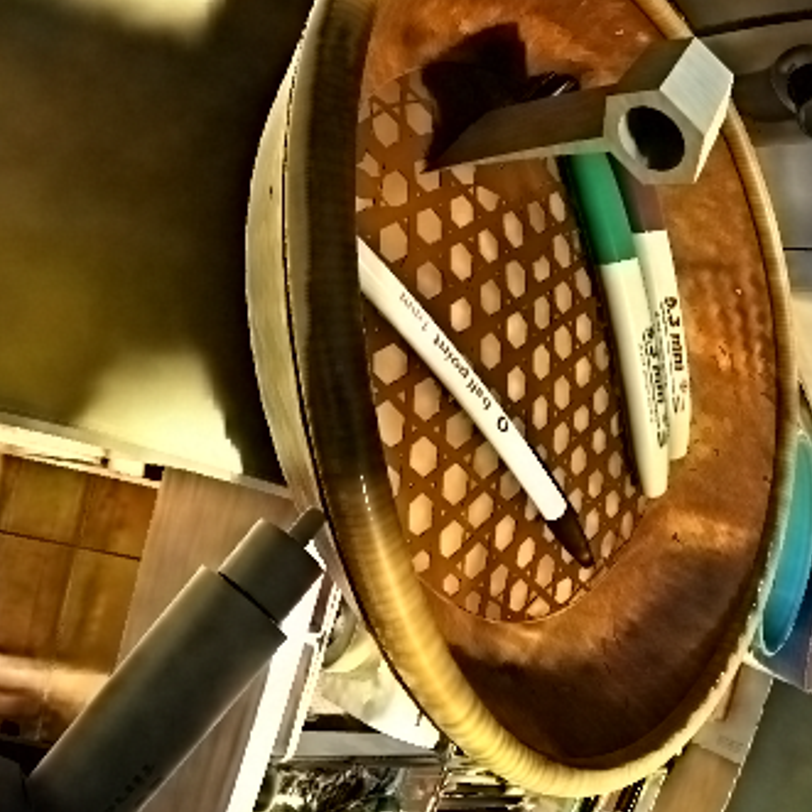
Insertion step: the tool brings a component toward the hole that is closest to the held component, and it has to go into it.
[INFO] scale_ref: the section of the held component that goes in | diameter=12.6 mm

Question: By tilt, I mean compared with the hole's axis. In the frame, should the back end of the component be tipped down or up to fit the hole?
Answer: up
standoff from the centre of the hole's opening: 112.1 mm
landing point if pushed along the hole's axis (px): [634, 106]
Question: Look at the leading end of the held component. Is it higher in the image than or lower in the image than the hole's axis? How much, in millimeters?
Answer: higher, 3.8 mm
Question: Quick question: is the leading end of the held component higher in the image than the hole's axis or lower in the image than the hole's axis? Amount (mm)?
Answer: higher, 3.8 mm
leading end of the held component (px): [321, 509]
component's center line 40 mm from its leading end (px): [87, 782]
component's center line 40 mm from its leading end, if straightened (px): [87, 792]
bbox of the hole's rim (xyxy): [618, 106, 684, 170]
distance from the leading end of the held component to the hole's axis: 7.6 mm
